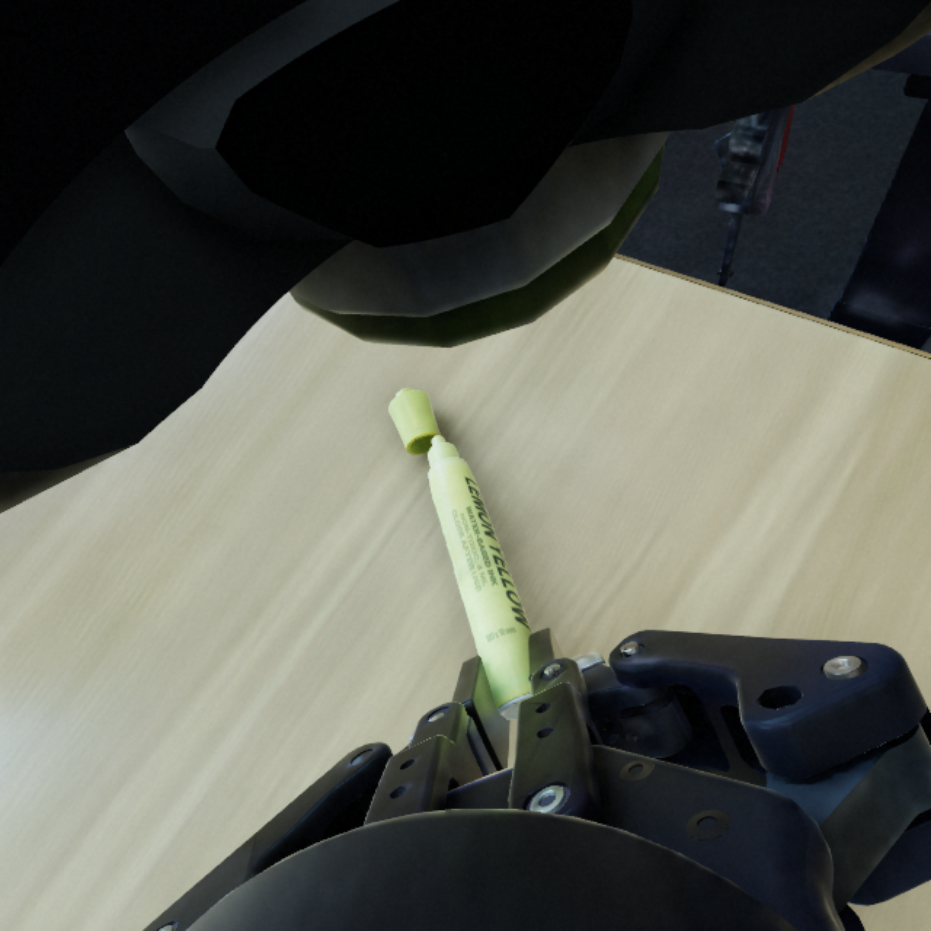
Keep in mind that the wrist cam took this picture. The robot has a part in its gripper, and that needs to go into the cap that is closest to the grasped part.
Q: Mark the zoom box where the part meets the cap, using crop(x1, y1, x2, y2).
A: crop(380, 370, 530, 520)
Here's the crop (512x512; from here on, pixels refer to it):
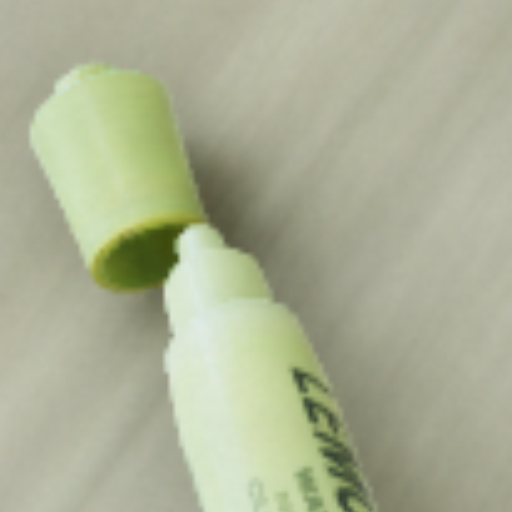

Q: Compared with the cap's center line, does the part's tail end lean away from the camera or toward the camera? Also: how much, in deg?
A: 11° toward

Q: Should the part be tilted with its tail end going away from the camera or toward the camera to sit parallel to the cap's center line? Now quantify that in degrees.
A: 11° away

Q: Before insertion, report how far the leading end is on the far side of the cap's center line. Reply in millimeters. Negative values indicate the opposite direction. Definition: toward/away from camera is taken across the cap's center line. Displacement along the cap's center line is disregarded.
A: -5

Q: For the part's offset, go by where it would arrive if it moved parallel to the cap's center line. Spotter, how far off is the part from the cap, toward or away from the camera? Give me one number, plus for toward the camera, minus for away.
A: +5 mm

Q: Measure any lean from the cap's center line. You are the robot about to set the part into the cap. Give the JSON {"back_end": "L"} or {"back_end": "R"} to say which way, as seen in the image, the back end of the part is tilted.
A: {"back_end": "L"}

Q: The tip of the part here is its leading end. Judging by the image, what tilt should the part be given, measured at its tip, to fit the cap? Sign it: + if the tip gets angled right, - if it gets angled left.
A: -2°

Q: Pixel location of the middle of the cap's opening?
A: [152, 256]

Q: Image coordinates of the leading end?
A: [194, 228]

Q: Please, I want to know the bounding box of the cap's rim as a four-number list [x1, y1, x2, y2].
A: [102, 224, 201, 286]

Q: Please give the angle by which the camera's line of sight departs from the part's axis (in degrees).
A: 48

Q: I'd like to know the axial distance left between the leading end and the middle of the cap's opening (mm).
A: 1

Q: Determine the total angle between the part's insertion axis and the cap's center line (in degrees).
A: 11
